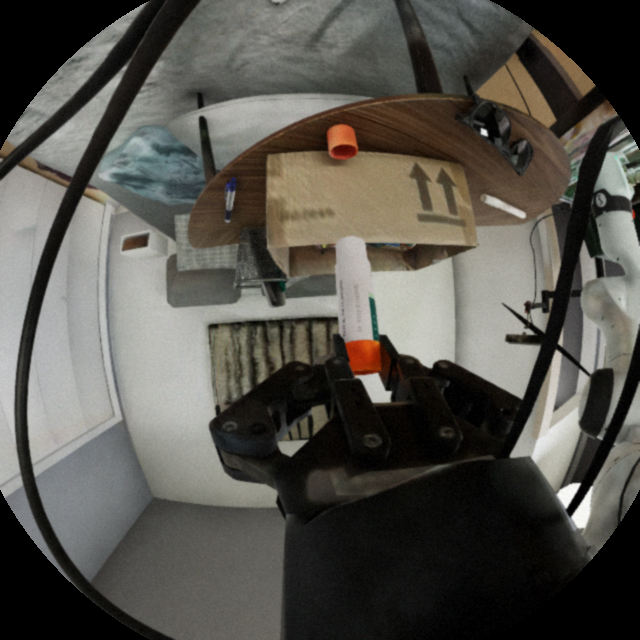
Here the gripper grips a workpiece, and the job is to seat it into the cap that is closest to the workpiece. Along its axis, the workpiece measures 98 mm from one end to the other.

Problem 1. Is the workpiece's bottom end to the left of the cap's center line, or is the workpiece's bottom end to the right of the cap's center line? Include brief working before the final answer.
Leading end at (350, 245), cap at (343, 151)
Gap along the axis ≈ 92.4 mm
Pushed straight in, it lands at (339, 149)
Its miss has a component of 4.2 px to the left
Scale that way ≈ 1.12 px/mm
Offset = 4.2 / 1.12 = 3.8 mm
=> Left

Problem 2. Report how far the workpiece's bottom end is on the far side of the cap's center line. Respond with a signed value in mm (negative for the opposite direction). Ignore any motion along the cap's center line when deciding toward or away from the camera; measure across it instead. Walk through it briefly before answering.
Leading end at (350, 245), cap at (343, 151)
Gap along the axis ≈ 92.4 mm
Pushed straight in, it lands at (339, 149)
Its miss has a component of 2.5 px nearer to the camera
Scale that way ≈ 0.61 px/mm
Offset = 2.5 / 0.61 = 4.1 mm
=> -4.1

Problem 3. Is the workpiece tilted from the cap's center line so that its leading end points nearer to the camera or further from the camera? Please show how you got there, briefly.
If it were straight, the workpiece would be seen about 76° from end-on
It's seen about 54° from end-on
Its tail end leans 76 - 54 = 22° nearer to the camera, so its leading end points further from the camera
=> Further

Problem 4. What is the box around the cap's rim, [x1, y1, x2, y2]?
[330, 144, 356, 158]

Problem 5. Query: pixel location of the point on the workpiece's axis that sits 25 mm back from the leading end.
(353, 272)

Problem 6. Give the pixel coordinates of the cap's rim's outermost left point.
(330, 153)

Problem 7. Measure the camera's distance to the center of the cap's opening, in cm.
24.3 cm

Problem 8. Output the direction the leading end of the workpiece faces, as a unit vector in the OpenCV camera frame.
[-0.03, -0.94, 0.34]
